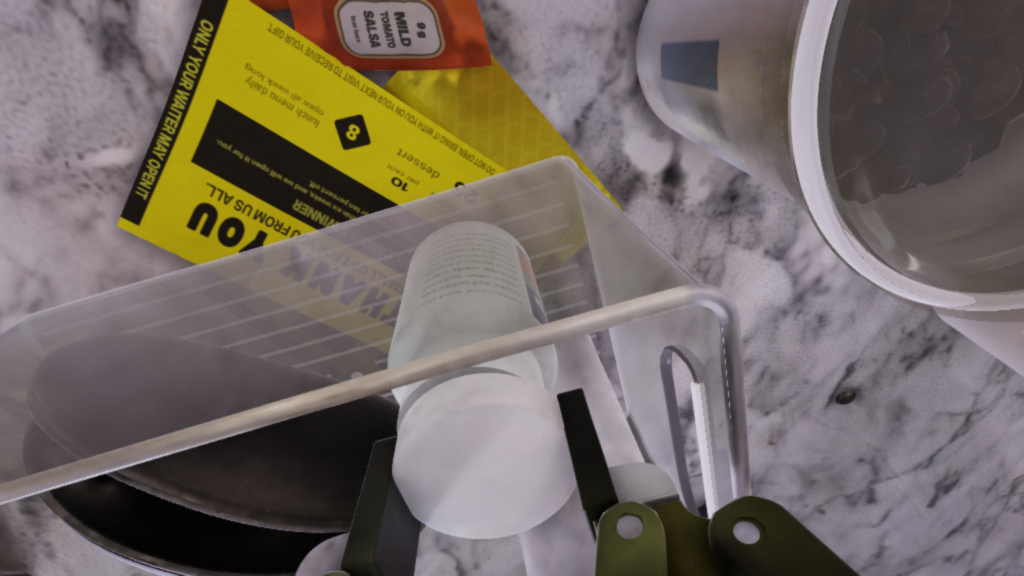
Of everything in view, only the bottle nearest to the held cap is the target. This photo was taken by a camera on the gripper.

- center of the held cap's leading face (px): [486, 444]
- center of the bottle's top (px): [475, 430]
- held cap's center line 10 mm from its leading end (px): [487, 473]
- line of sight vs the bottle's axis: 42 degrees
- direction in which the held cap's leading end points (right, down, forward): [-0.08, -0.43, 0.90]
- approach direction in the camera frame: [-0.08, -0.44, 0.90]
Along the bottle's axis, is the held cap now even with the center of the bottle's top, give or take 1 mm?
yes
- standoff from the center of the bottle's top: 1 mm
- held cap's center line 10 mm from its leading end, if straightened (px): [487, 473]
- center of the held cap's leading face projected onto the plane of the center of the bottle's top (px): [486, 442]
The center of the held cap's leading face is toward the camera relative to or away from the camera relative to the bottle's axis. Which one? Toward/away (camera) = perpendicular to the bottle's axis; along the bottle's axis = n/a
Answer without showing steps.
away
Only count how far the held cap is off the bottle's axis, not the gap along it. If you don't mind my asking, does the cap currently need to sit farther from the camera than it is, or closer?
closer
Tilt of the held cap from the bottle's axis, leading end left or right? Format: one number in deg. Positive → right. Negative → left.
0
